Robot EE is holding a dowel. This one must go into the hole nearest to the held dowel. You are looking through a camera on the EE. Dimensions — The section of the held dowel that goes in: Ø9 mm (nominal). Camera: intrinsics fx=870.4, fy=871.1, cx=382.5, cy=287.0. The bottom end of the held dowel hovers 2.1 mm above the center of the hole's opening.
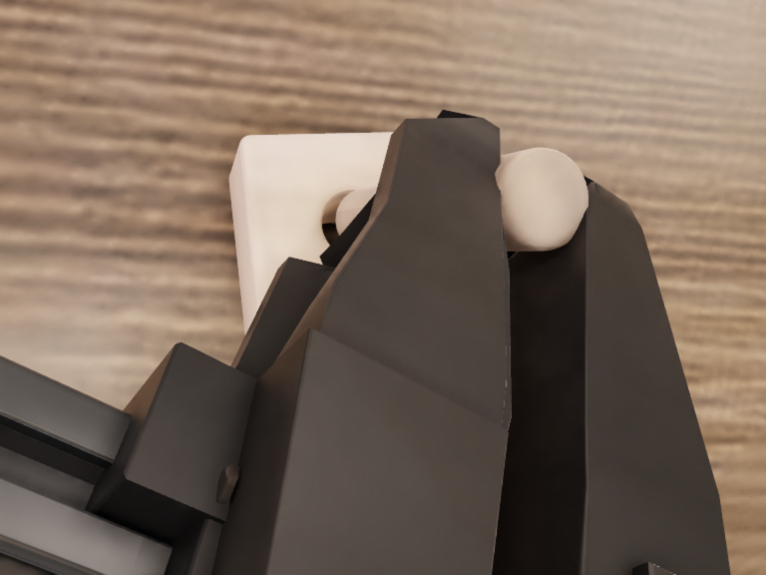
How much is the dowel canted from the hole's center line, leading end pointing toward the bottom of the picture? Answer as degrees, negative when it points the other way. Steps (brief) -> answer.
Leading end at [366, 220]
30 mm back along its center line: [453, 206]
If it were straight, that would be at [437, 136]
The difference has a component of 64.4 px toward the bottom of the picture
At about 8.78 px/mm, that's 64.4 / 8.78 = 7.3 mm
Its top leans asin(7.3 / 30) = 14° that way, so its leading end points toward the top of the picture
Final answer: -14
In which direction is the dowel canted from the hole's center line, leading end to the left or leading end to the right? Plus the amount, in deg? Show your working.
Leading end at [366, 220]
30 mm back along its center line: [453, 206]
If it were straight, that would be at [437, 136]
The difference has a component of 18.1 px to the right
At about 8.86 px/mm, that's 18.1 / 8.86 = 2.0 mm
Its top leans asin(2.0 / 30) = 4° that way, so its leading end points to the left
Final answer: left, 4°
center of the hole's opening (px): [356, 223]
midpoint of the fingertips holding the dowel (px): [461, 231]
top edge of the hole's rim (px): [356, 190]
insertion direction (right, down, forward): [-0.27, 0.23, 0.93]
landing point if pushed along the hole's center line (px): [362, 225]
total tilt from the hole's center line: 15°
